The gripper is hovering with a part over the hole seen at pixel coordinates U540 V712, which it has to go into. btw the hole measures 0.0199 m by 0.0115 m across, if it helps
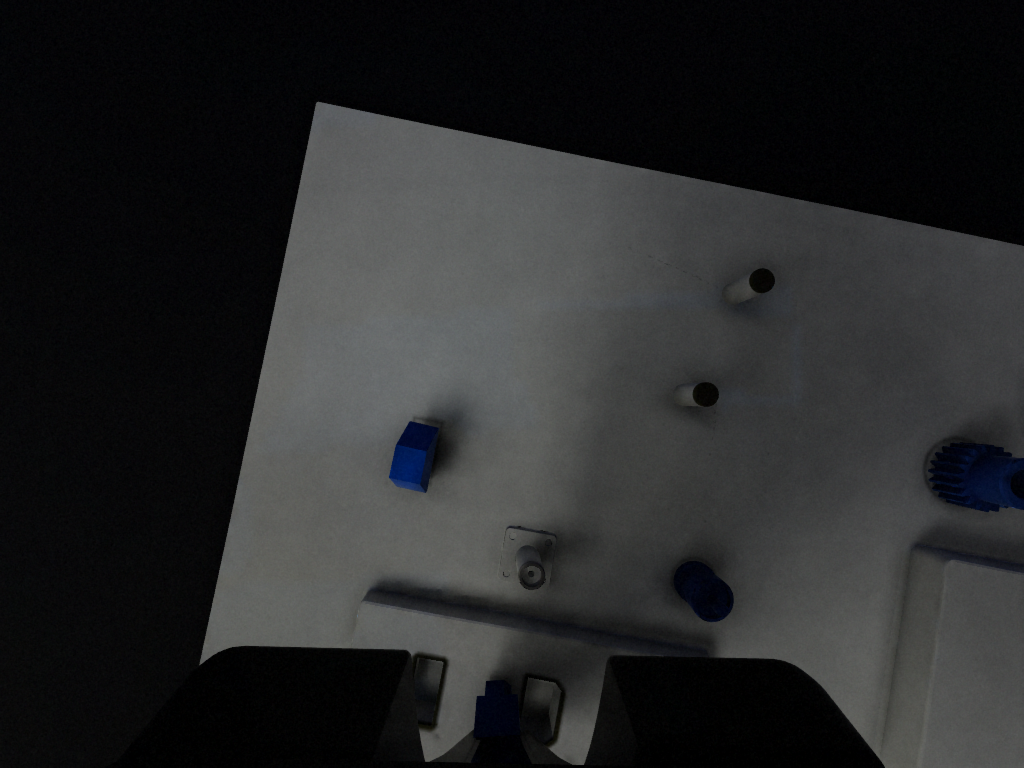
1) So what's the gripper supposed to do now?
Roll the part 14° clockwise, as seen from its tail end. Shift the part 12.6 mm right and 3.9 mm away from the camera. Then guide it straight in.

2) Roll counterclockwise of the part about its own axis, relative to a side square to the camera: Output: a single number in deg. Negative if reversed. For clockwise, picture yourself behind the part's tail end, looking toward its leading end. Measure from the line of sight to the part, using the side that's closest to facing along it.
4
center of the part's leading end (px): (499, 706)
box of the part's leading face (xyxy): [485, 679, 513, 734]
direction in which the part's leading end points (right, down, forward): [-0.02, 0.02, 1.00]
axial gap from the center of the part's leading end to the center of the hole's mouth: 1.8 mm
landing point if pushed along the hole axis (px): (499, 702)
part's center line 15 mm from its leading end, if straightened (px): (499, 743)
